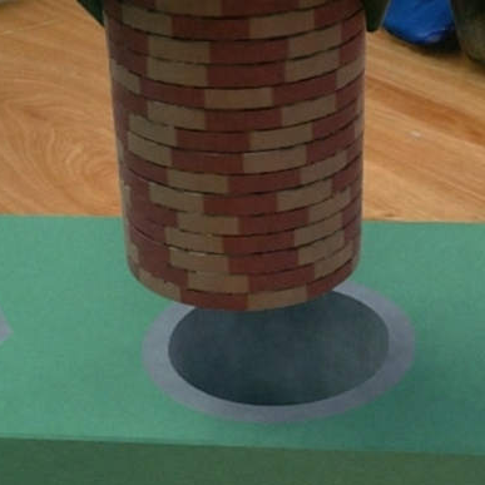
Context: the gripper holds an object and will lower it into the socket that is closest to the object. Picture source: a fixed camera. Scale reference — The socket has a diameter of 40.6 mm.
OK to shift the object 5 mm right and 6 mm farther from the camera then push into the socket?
Yes. It's already straight, so go ahead.

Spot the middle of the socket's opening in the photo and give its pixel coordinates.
(278, 341)

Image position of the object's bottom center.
(244, 250)

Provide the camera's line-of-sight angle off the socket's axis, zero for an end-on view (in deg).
57.4 degrees

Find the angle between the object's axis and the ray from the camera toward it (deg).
61.5 degrees

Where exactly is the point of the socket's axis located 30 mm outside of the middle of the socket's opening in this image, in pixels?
(272, 190)

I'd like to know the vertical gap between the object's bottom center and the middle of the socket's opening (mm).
22 mm

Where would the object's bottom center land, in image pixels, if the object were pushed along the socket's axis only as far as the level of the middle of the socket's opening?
(250, 361)

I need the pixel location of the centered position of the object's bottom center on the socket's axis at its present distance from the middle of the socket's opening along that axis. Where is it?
(274, 231)

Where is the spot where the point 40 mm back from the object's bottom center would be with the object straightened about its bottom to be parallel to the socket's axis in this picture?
(231, 15)
